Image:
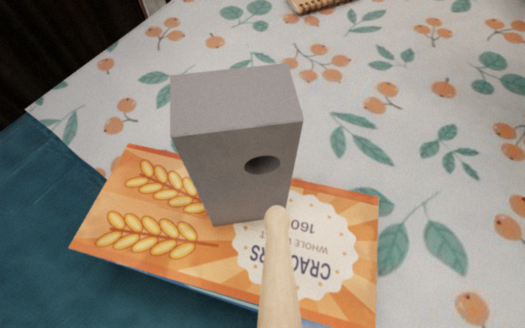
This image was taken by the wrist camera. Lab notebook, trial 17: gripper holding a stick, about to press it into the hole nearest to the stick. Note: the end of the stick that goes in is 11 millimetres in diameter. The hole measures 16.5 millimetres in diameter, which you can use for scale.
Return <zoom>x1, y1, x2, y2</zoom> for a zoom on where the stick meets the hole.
<zoom>180, 100, 380, 300</zoom>
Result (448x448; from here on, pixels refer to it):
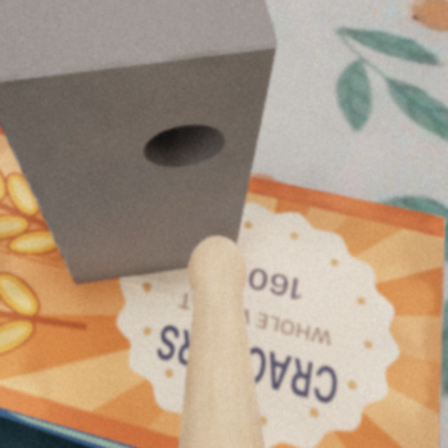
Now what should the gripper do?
Tilt the stick's back end 8 degrees right and 17 degrees to the far side, pivoting on its leading end. Shift the stick 3 mm left and 6 mm to the near side. Then guide it straight in.
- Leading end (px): [216, 240]
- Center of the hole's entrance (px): [184, 147]
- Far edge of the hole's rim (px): [188, 165]
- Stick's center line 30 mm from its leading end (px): [220, 391]
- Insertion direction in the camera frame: [-0.15, -0.86, 0.49]
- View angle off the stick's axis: 53 degrees
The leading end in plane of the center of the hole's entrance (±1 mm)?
No
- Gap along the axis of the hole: 19 mm
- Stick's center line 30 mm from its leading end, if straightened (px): [247, 403]
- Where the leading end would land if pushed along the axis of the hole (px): [201, 157]
